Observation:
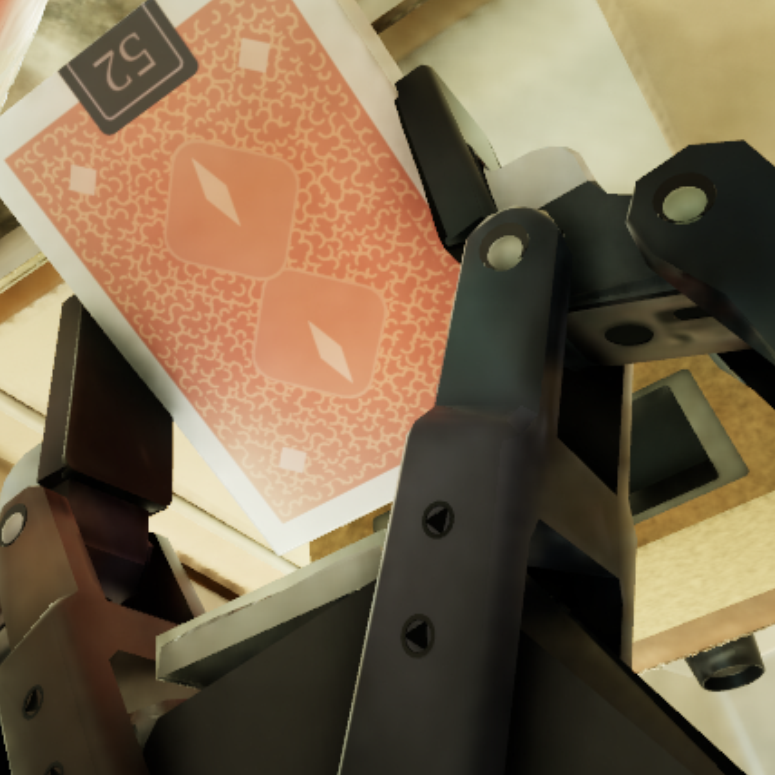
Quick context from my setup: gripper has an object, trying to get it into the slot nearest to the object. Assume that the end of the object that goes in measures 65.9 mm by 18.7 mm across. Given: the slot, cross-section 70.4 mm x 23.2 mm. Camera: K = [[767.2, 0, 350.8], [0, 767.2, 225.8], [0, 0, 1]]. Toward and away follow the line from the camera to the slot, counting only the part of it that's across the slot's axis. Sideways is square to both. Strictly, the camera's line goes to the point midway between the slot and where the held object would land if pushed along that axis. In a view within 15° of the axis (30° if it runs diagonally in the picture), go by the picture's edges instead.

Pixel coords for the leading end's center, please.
(429, 456)
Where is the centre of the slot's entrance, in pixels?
(537, 500)
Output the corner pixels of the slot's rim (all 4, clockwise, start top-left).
(390, 516), (667, 383), (721, 479), (407, 615)
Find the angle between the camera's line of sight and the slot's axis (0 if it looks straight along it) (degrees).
33°
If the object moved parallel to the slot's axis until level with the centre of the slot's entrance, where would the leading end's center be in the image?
(514, 529)
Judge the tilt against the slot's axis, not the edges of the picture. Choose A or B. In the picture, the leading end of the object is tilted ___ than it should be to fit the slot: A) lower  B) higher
A
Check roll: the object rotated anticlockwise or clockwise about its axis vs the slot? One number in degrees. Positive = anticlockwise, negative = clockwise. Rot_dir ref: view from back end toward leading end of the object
0
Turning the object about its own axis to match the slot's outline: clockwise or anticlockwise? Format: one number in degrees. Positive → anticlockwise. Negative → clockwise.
0
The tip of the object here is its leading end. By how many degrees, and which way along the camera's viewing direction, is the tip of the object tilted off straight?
23° toward the camera
